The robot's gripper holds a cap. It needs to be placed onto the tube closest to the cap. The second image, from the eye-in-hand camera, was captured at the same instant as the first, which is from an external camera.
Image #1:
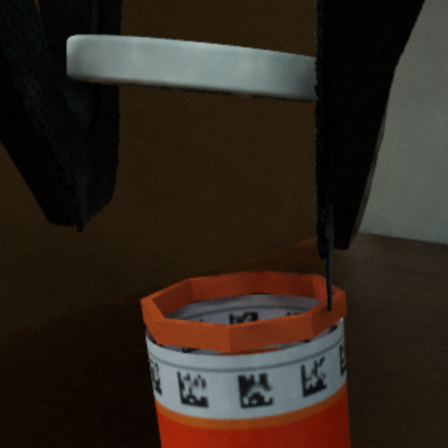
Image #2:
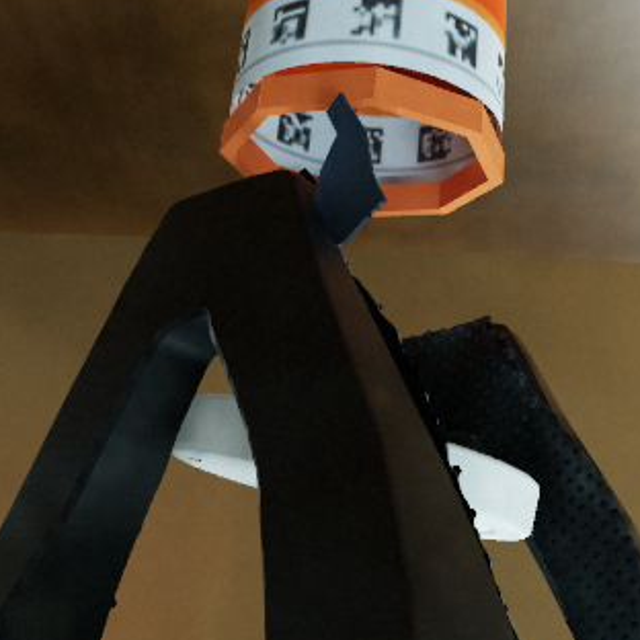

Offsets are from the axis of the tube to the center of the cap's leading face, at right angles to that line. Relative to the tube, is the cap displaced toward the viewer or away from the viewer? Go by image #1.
Toward the viewer
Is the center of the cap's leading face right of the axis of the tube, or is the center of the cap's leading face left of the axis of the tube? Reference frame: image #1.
Left
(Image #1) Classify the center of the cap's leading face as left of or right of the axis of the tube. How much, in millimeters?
1.8 mm left
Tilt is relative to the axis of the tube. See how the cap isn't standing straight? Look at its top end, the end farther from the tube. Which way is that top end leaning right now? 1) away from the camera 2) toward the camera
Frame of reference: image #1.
1
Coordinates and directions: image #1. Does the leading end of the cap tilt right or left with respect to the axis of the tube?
Left
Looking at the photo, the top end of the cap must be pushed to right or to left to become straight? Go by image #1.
left
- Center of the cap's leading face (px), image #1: [209, 92]
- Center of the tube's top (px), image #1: [243, 296]
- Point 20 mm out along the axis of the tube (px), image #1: [229, 153]
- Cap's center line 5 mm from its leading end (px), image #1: [210, 51]
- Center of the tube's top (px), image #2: [361, 166]
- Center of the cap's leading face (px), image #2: [359, 447]
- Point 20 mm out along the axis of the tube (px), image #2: [343, 360]
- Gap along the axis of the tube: 28.0 mm
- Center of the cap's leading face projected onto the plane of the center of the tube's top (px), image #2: [383, 168]
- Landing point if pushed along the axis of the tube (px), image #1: [231, 299]
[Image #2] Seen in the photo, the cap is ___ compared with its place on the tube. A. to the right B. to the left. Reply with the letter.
A
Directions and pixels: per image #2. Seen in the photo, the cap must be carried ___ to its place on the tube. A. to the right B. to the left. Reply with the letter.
B
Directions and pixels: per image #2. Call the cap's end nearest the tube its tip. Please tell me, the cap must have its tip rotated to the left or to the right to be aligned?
To the left.
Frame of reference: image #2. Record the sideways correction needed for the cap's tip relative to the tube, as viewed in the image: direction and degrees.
Left, 8.7°
